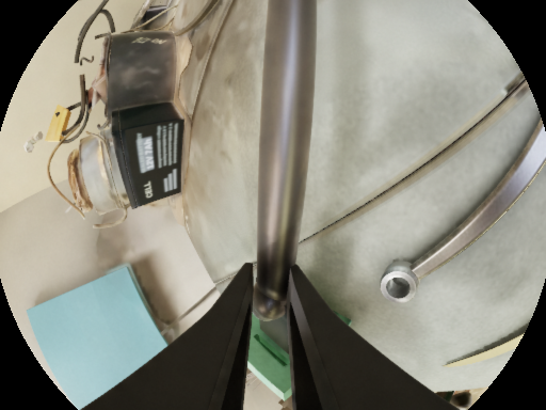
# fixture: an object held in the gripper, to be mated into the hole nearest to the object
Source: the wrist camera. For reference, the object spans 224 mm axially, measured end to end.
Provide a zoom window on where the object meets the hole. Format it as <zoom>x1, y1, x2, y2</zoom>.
<zoom>160, 230, 340, 410</zoom>
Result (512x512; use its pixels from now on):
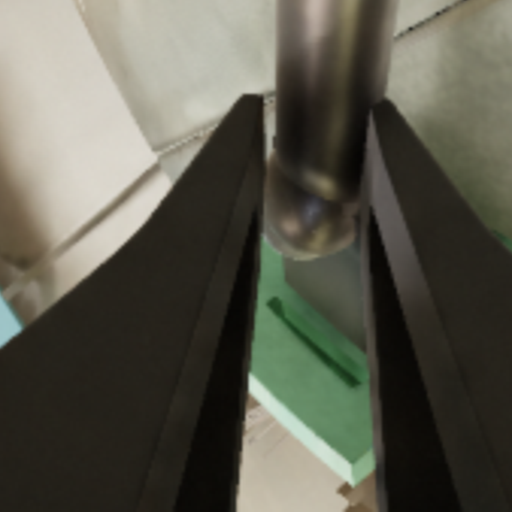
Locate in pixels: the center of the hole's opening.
[313, 341]
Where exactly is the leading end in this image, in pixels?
[327, 318]
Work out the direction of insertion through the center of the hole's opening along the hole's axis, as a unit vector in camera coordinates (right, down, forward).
[0.07, 0.92, 0.39]
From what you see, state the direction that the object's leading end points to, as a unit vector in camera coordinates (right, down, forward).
[-0.03, 0.91, 0.41]
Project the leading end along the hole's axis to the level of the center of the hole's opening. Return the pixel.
[328, 323]
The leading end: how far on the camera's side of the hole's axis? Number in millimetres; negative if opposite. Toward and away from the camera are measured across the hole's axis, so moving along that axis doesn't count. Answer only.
-4.6
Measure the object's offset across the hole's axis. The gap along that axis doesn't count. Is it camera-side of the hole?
No.
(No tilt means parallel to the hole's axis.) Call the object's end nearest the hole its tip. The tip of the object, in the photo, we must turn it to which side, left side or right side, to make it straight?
right
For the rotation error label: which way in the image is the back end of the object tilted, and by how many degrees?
Right, 5°
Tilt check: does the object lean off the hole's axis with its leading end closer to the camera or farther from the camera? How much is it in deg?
Farther, 1°
